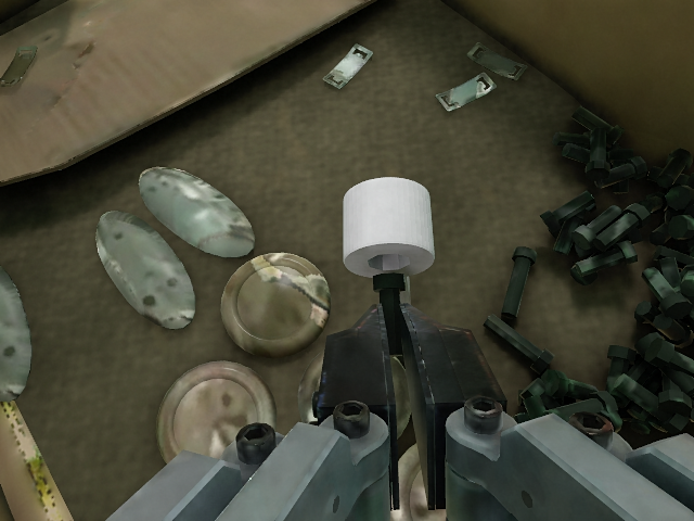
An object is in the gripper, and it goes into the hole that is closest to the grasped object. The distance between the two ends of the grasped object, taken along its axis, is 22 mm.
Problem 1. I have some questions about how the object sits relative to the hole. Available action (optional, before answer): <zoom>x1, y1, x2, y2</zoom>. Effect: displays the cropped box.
<zoom>320, 210, 490, 380</zoom>
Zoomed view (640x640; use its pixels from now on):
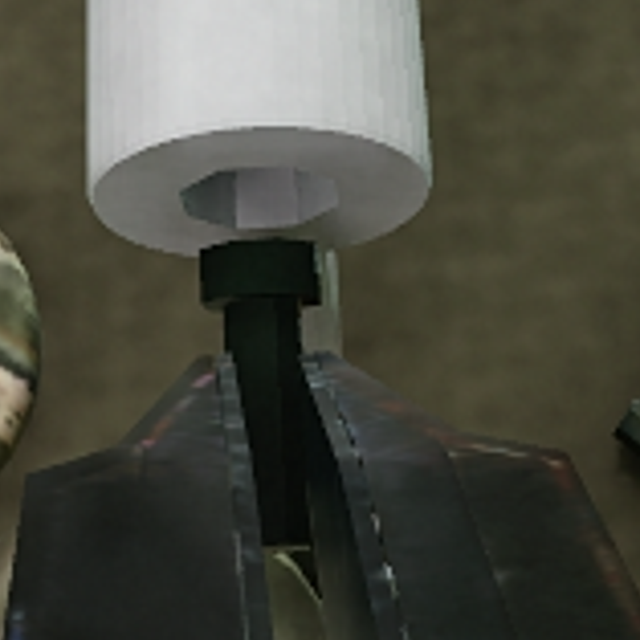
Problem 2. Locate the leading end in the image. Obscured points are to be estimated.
(259, 250)
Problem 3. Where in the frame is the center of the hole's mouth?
(259, 198)
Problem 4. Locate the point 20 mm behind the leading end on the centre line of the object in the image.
(273, 526)
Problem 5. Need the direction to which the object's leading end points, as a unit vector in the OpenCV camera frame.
[-0.03, -0.97, 0.23]
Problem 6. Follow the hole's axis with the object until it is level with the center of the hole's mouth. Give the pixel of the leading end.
(257, 212)
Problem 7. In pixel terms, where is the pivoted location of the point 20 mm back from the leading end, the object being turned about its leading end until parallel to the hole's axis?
(270, 518)
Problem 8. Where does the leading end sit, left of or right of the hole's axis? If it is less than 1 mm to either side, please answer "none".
none
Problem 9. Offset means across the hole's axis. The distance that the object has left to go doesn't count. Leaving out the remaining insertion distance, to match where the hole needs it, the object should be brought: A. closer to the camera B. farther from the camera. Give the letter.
A
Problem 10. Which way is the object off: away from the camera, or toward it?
away
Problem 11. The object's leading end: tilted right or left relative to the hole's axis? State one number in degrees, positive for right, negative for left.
-1
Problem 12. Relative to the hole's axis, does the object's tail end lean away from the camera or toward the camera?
Away
